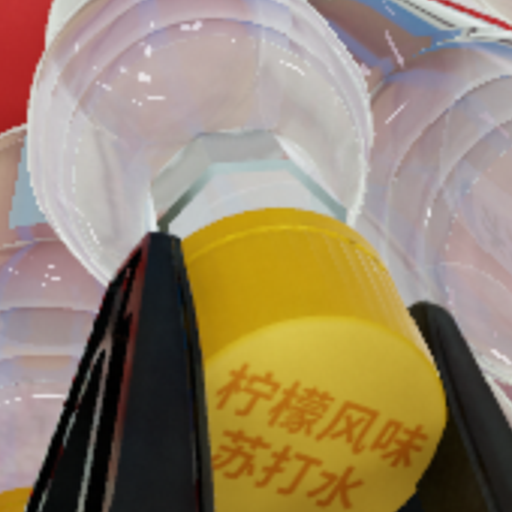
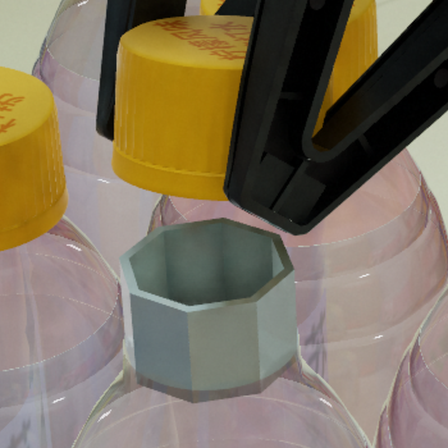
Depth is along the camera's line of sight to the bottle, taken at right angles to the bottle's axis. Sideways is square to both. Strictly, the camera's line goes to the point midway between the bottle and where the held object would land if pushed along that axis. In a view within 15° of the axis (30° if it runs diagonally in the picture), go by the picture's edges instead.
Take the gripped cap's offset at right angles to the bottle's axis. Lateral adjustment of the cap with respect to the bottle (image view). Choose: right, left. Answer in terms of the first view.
Right
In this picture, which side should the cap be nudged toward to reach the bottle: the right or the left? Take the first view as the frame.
It should be nudged toward the right.
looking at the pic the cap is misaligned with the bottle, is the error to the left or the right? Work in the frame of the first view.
to the left
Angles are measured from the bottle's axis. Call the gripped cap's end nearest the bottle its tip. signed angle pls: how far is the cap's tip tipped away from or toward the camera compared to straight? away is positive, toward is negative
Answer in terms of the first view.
-14.0°
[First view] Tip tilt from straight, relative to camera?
14.0° toward the camera.
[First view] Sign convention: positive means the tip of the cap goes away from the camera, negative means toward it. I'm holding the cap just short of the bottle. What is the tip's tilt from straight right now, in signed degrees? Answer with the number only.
-14.0
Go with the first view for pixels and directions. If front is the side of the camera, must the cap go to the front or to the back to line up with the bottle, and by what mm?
To the front, 3 mm.
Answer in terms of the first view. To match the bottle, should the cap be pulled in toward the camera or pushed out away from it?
Pulled in
